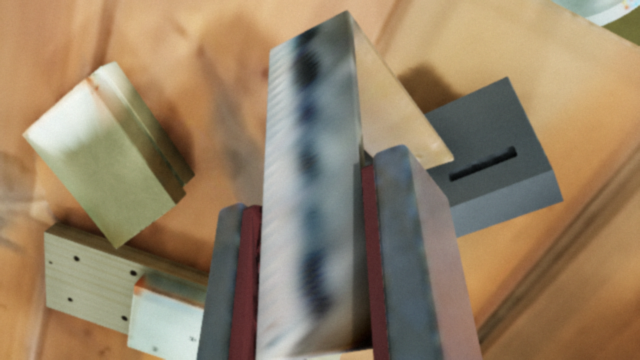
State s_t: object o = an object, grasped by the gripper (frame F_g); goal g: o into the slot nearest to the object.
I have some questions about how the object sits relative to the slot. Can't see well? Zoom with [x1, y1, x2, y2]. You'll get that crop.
[280, 0, 550, 270]
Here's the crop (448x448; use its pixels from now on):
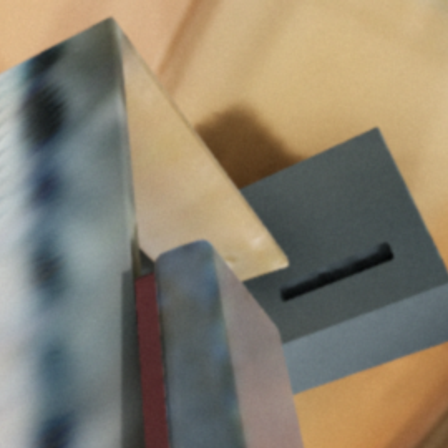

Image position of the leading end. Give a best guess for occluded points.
(237, 278)

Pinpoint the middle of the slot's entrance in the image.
(333, 272)

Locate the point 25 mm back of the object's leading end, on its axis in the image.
(178, 206)

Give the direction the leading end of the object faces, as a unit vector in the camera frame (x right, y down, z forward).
[0.53, 0.44, 0.73]

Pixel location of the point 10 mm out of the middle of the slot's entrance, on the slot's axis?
(318, 244)

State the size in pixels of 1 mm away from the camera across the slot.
4.9

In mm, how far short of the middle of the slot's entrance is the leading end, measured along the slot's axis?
5.9 mm

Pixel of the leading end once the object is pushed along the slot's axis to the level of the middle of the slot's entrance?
(248, 293)

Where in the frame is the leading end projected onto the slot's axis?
(324, 256)

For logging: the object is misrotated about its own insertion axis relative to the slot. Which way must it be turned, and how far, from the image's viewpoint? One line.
counterclockwise 6 degrees

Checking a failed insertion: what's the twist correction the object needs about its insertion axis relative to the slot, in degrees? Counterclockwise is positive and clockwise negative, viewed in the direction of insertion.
6°

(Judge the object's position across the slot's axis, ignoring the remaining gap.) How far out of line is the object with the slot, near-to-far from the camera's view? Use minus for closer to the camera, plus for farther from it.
+5.8 mm

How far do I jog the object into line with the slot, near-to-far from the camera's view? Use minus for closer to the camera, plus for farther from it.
-5.8 mm

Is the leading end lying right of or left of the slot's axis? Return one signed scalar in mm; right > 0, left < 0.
-14.5

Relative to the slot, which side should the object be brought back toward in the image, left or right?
Right

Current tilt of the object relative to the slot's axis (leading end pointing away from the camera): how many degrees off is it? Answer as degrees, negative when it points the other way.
-1

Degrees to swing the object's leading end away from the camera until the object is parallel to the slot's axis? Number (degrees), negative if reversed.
1

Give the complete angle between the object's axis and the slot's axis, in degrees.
1
